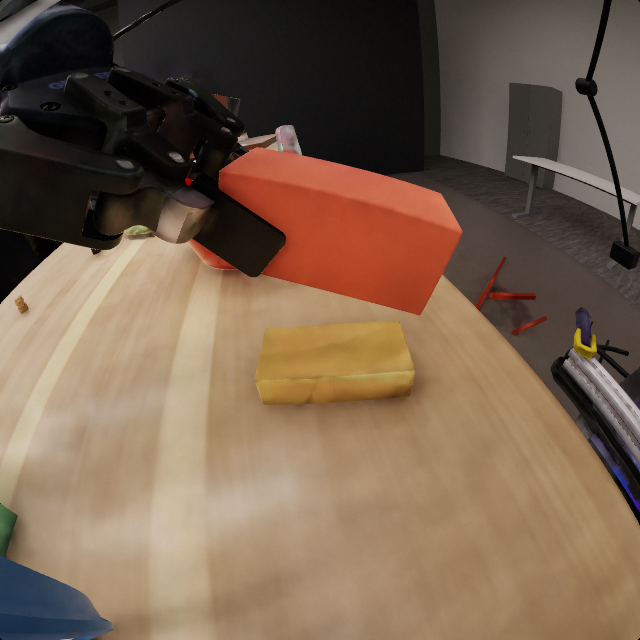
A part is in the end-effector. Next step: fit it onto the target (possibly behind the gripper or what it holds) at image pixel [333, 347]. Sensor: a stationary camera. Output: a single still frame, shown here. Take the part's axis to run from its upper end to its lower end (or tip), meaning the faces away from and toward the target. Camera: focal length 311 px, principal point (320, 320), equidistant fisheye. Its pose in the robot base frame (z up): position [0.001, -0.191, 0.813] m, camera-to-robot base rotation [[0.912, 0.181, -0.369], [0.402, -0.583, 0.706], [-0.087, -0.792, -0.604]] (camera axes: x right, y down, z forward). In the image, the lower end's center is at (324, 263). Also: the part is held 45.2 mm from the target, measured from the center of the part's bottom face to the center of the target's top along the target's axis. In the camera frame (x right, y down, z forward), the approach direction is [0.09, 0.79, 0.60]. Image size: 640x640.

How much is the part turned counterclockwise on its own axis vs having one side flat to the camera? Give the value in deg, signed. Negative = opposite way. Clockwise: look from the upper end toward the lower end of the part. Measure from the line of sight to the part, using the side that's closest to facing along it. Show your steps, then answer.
Across its lower end, its midline runs from (233, 242) to (415, 288)
Square to the camera, that would run from (233, 243) to (415, 287)
So it's rolled about 1° clockwise
Final answer: -1
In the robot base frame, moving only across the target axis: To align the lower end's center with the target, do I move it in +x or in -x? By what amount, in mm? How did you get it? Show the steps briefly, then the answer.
Move right ≈ 0.5 mm, along [0.90, 0.43, 0.00]
Move away from the camera ≈ 0.0 mm, along [-0.43, 0.90, 0.00]
x: 0.5 × 0.9 + 0.0 × -0.43 = 0.4 mm
Final answer: 0.4 mm +x
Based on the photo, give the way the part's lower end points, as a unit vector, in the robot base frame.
[-0.29, -0.01, -0.96]
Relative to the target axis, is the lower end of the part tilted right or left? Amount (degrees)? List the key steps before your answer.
Lower end at (324, 263)
30 mm back along its center line: (341, 194)
If it were straight, that would be at (318, 190)
The difference has a component of 23.1 px right
At about 2.84 px/mm, that's 23.1 / 2.84 = 8.1 mm
Its upper end leans asin(8.1 / 30) = 16° that way, so its lower end points left
Final answer: 16 degrees left
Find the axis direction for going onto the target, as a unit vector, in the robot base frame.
[0.00, 0.00, -1.00]
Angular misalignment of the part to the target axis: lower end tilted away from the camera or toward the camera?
away
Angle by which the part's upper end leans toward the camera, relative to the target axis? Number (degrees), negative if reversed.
7
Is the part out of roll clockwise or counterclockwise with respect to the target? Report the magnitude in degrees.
8 degrees clockwise
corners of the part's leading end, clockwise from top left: (248, 223), (411, 264), (419, 317), (215, 266)
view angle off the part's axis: 58 degrees
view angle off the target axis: 48 degrees
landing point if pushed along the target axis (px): (332, 347)
